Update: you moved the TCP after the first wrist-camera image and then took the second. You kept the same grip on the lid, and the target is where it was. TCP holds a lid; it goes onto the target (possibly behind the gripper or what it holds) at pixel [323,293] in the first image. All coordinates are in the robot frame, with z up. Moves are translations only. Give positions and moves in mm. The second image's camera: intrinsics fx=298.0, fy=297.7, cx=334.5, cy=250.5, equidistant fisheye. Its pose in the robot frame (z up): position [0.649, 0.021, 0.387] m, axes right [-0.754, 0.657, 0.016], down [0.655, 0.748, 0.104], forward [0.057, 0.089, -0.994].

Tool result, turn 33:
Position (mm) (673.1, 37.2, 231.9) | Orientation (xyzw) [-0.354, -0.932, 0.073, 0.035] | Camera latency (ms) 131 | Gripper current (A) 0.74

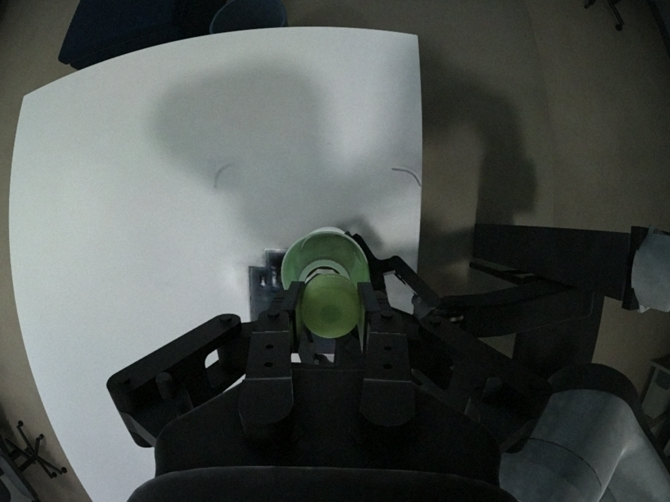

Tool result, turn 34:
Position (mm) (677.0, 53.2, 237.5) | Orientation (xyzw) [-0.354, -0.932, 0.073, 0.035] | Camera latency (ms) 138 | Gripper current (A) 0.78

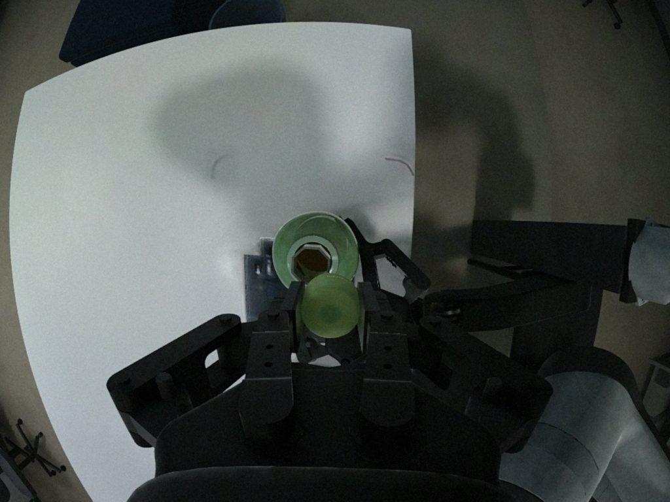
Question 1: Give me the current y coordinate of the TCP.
53.2 mm
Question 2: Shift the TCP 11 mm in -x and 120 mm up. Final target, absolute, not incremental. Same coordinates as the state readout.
(666.0, 53.2, 357.5)
